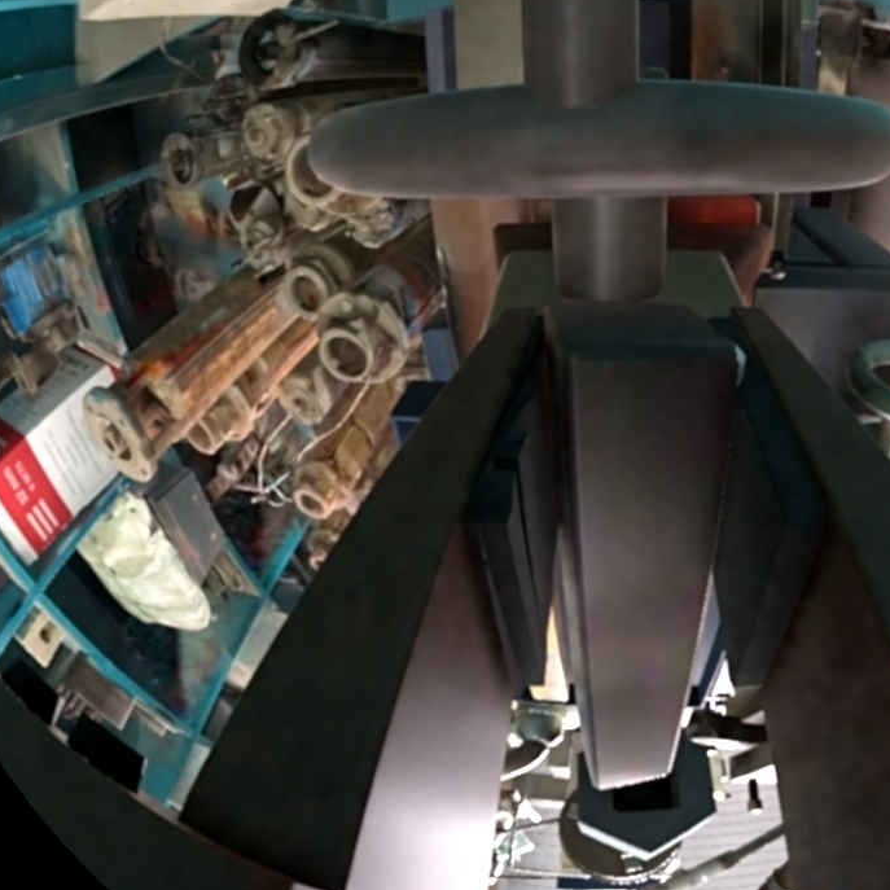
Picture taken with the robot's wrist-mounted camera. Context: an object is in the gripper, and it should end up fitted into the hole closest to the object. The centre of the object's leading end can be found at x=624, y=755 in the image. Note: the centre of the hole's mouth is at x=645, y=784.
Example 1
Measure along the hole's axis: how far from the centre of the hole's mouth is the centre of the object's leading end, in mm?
Hard to tell from nearly end-on: about 26 to 42 mm. A side view would help.
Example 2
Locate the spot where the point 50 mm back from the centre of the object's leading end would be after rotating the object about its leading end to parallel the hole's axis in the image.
x=631, y=665
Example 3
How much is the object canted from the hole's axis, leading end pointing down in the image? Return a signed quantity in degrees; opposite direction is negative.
7
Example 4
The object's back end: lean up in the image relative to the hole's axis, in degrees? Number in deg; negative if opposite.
7
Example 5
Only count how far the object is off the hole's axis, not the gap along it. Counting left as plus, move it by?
-6.3 mm
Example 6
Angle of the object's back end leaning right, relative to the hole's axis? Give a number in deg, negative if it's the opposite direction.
0
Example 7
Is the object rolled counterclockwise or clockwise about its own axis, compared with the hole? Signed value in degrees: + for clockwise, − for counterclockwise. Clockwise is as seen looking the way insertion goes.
-11
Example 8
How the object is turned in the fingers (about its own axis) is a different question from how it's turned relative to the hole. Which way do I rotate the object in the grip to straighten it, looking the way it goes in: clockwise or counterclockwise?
clockwise
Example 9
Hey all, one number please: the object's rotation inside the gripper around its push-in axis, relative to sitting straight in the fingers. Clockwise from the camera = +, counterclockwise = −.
-14°
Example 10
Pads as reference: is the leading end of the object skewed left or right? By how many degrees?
left, 1°
